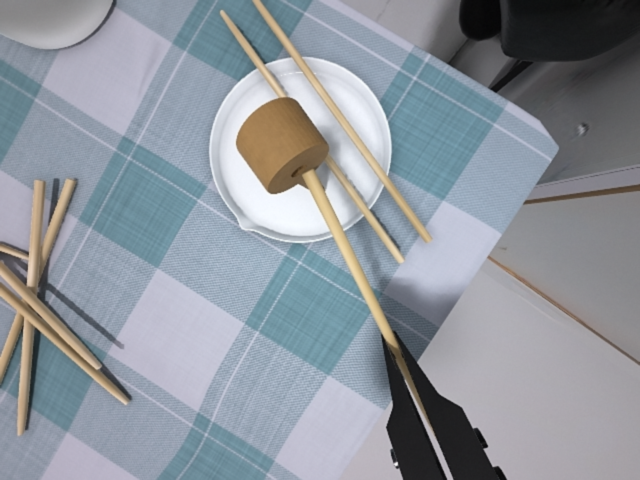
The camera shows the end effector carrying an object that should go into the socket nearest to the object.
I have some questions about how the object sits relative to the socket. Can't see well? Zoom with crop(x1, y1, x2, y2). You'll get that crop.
crop(270, 120, 370, 220)
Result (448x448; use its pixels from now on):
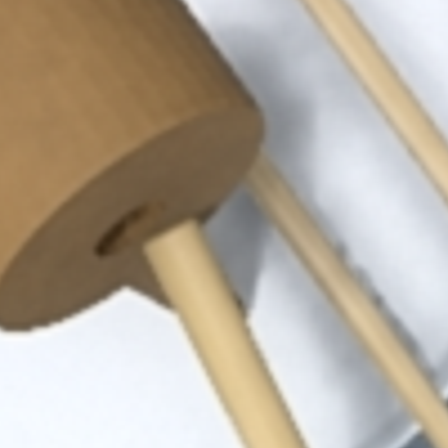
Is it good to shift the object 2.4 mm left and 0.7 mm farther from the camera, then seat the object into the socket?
Not yet. Swing the object's back end 9 deg right and 18 deg closer to the camera, pivoting on its leading end. Then make that move, and slide it straight in.
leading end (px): [167, 229]
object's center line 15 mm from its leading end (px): [249, 394]
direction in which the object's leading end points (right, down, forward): [-0.45, -0.83, -0.33]
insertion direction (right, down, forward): [-0.58, -0.81, -0.01]
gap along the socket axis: 2.1 mm
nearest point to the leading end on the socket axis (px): [145, 250]
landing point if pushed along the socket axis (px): [152, 208]
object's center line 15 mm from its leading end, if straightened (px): [276, 381]
